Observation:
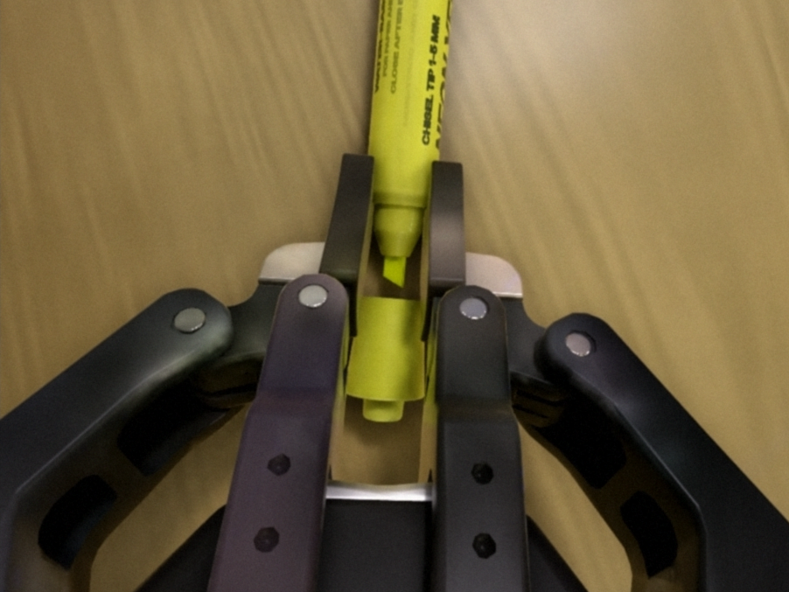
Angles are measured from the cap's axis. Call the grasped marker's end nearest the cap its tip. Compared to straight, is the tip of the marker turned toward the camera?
No
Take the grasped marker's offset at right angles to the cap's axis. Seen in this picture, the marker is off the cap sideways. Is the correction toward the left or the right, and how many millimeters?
Toward the left, 0.7 mm
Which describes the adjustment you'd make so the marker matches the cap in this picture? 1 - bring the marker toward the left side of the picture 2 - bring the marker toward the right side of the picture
1
